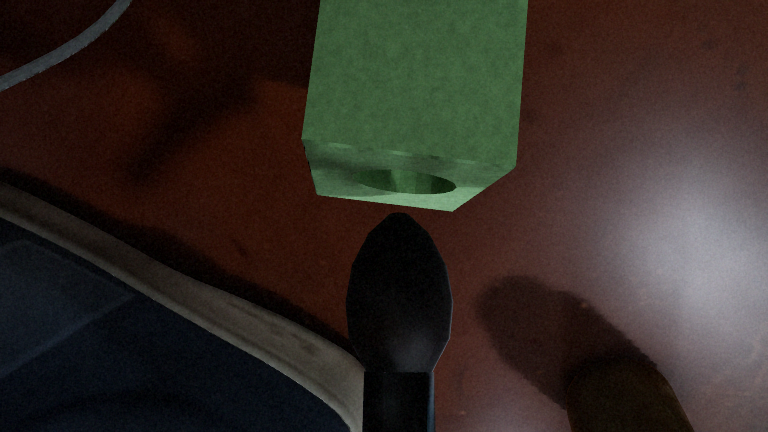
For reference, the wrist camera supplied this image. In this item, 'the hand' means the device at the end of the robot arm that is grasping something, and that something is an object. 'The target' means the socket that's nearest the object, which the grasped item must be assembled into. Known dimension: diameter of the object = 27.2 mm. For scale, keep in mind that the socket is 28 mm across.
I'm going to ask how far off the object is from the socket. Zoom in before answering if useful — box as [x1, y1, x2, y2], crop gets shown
[260, 122, 570, 432]
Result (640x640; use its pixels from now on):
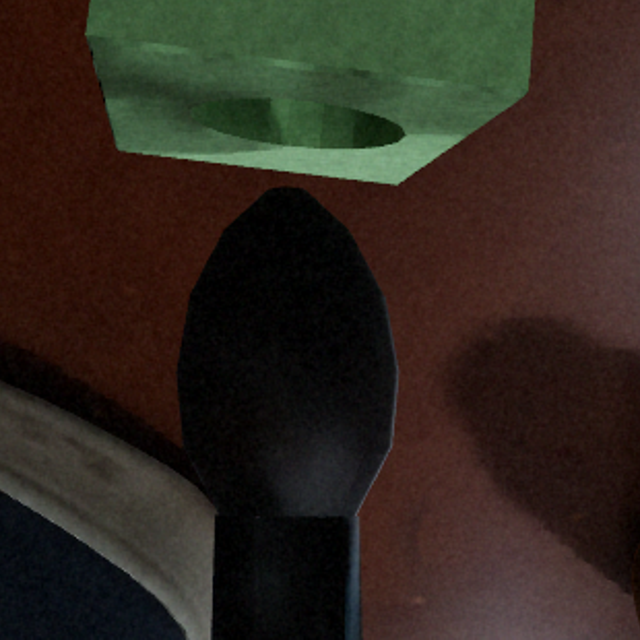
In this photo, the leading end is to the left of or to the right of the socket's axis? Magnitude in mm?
0 mm
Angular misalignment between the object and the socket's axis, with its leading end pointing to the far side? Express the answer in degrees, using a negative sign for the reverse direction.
7.6
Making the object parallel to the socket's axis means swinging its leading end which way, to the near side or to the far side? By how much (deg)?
Near side, 7.6°
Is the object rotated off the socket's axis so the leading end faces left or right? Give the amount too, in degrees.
Left, 5.9°
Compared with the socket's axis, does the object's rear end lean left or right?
Right
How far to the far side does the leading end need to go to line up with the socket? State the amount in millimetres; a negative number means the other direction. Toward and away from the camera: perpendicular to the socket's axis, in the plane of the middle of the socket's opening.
0
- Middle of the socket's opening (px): (297, 125)
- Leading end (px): (286, 192)
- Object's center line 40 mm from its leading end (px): (286, 519)
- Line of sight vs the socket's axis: 77.6°
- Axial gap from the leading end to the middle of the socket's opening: 9 mm
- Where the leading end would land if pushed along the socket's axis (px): (293, 125)
